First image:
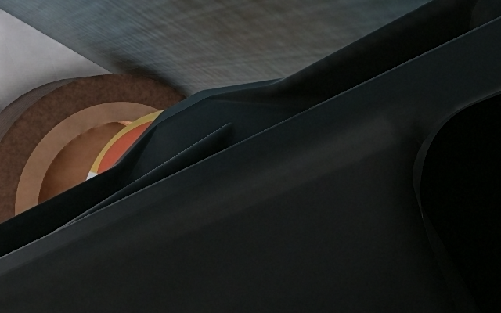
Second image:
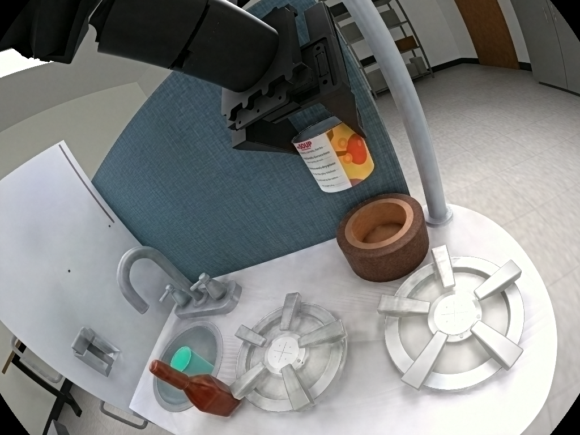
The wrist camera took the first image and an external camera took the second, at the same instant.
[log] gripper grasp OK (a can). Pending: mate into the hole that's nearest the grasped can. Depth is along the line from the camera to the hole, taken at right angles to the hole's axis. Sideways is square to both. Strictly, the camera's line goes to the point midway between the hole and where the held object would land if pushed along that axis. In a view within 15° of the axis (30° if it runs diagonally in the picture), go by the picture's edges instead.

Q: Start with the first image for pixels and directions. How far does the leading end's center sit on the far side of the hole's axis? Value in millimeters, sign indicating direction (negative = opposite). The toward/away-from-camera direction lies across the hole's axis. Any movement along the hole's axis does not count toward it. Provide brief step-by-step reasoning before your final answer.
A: The first image: leading end at (180, 209), hole at (123, 202)
The second image: leading end at (346, 174), hole at (378, 221)
Let g be the gap along the axis, d the offset away from the first image's camera, and s the offset downward in the first image
s ≈ -5.2 mm
In the first image it looks 15.5 mm out along the axis: 0.4 g + 0.92 d + 0.03 s = 15.5
In the second image it looks 54.1 mm out along the axis: 0.79 g - 0.03 d - 0.61 s = 54.1
Solving: g = 64.1 mm, d = -10.8 mm
Final answer: -10.8
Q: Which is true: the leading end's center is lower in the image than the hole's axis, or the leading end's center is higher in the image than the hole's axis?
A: Higher
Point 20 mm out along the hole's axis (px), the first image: (143, 211)
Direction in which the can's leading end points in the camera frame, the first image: [-0.58, -0.07, 0.81]
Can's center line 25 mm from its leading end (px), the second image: (335, 153)
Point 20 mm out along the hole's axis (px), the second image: (372, 207)
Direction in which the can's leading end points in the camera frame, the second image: [0.50, 0.75, 0.43]
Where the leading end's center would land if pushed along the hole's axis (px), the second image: (368, 222)
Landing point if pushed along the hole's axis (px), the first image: (105, 180)
